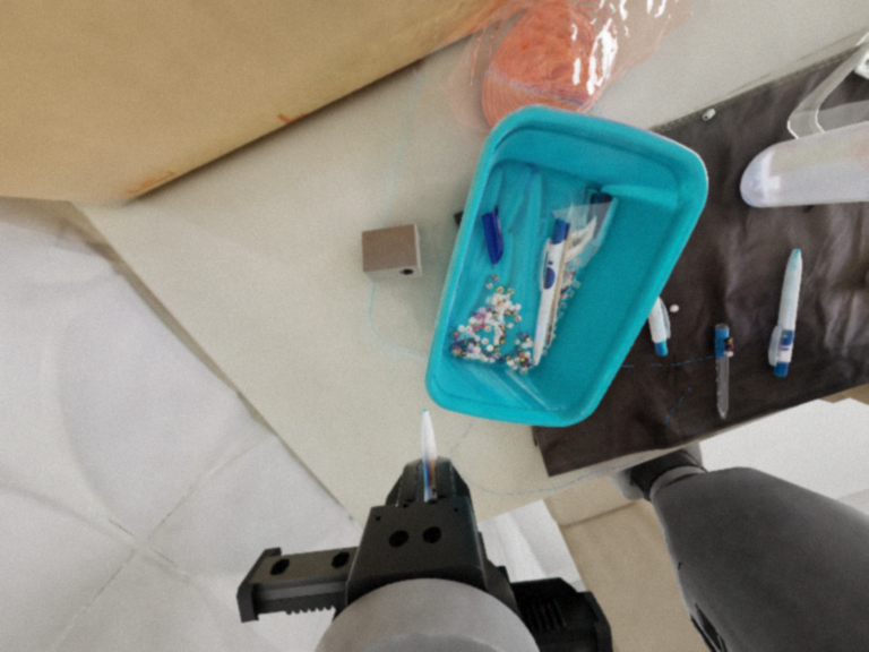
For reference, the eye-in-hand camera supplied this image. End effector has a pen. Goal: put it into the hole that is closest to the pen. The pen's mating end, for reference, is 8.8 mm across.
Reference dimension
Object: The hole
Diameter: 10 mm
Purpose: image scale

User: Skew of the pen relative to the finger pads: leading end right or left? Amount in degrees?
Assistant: 0.3° right
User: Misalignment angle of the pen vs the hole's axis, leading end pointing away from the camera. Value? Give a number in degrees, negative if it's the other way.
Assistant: 12.2
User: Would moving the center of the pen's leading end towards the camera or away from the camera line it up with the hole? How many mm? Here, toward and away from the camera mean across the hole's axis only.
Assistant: 6 mm towards
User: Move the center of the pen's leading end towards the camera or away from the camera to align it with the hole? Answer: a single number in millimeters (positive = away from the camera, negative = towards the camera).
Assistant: -6
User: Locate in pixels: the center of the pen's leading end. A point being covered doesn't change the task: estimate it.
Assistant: (425, 409)
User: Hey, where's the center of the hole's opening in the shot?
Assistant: (406, 271)
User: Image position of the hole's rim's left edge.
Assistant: (400, 272)
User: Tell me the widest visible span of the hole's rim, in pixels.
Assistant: 13
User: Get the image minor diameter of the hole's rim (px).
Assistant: 6
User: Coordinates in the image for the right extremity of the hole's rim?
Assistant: (413, 271)
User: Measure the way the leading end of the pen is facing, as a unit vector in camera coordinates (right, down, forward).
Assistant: [-0.10, -0.91, 0.40]
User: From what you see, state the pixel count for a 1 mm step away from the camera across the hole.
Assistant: 0.6
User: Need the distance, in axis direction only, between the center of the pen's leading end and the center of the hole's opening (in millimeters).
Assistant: 100
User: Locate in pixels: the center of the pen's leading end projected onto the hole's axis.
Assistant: (416, 411)
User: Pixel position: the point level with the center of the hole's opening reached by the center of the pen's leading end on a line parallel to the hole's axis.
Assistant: (414, 274)
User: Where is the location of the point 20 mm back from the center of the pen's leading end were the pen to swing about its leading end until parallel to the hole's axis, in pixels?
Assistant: (427, 440)
